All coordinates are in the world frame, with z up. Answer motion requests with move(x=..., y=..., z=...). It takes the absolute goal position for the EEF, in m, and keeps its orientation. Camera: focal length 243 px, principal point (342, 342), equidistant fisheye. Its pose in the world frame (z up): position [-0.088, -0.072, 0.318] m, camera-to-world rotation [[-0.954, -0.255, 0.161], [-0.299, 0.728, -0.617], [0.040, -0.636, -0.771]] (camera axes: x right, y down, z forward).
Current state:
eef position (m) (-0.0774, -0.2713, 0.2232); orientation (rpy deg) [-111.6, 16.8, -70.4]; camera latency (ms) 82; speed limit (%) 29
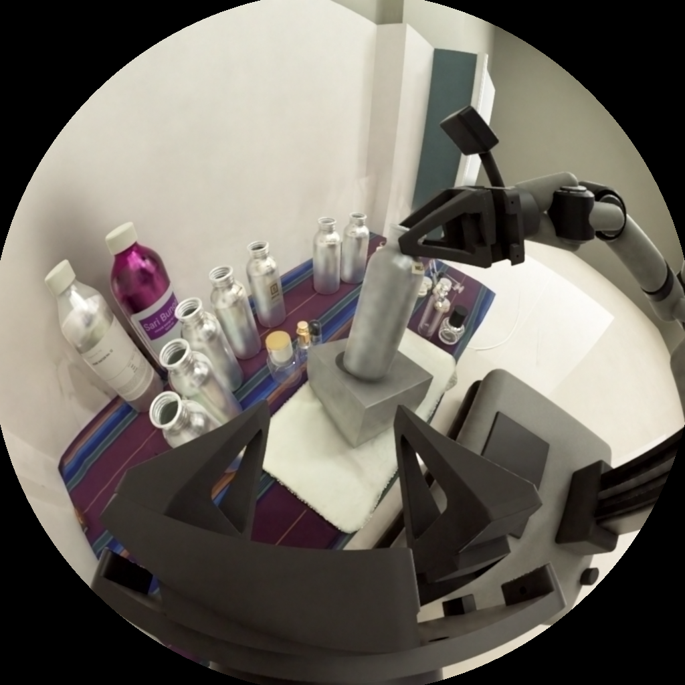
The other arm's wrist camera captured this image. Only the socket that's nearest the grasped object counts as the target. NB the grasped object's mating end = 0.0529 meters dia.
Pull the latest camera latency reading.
82 ms
